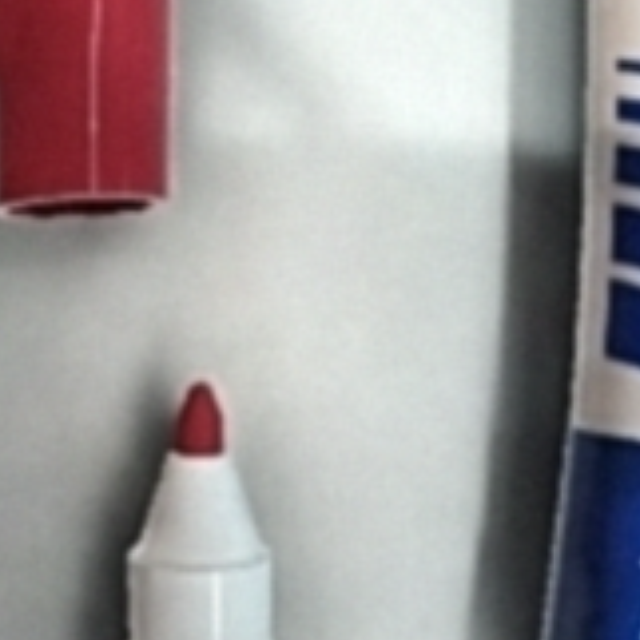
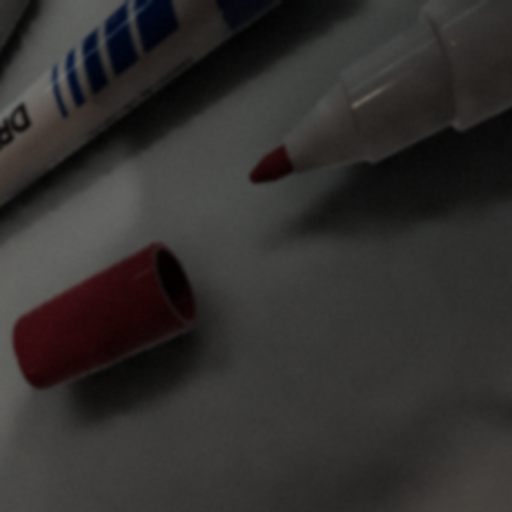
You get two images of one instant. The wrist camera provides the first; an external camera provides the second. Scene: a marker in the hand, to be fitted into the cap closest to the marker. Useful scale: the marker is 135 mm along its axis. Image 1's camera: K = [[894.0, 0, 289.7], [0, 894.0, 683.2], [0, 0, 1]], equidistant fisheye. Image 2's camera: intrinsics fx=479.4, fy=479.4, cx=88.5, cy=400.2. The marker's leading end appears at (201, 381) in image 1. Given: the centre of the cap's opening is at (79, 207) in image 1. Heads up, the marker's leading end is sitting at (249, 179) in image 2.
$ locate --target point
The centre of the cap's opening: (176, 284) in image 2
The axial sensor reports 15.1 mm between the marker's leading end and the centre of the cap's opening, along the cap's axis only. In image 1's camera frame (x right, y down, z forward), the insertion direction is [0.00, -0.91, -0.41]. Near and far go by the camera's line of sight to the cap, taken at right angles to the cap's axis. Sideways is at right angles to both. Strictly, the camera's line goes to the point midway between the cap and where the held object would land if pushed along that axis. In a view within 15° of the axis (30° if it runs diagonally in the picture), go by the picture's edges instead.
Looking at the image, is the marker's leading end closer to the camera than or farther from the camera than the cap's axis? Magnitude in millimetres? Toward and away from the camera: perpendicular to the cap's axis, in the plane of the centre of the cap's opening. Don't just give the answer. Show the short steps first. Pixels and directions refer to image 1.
Image 1: leading end at (201, 381), cap at (79, 207)
Image 2: leading end at (249, 179), cap at (176, 284)
Let g be the gap along the axis, d the offset away from image 1's camera, and s the offset to the right in image 1
s ≈ 9.6 mm
In image 1 it looks 14.6 mm out along the axis: 0.99 g + 0.12 d - 0.01 s = 14.6
In image 2 it looks -9.1 mm across the axis (down is positive): 0.64 d - 0.77 s = -9.1
Solving: g = 15.2 mm, d = -2.7 mm
Answer: Closer, 2.7 mm

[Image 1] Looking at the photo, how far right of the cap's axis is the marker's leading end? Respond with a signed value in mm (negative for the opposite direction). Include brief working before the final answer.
Leading end at (201, 381), cap at (79, 207)
Gap along the axis ≈ 15.1 mm
Pushed straight in, it lands at (199, 199)
Its miss has a component of 119.8 px right
Scale that way ≈ 12.45 px/mm
Offset = 119.8 / 12.45 = 9.6 mm
Answer: 9.6
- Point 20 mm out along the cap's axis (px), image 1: (87, 442)
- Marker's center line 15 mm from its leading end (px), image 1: (199, 559)
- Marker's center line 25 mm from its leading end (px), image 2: (455, 63)
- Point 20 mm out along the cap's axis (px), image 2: (304, 222)
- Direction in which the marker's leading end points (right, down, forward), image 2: [-0.76, 0.27, 0.58]
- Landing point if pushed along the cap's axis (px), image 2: (161, 229)

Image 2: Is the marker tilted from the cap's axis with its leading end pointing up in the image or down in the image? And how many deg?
0°
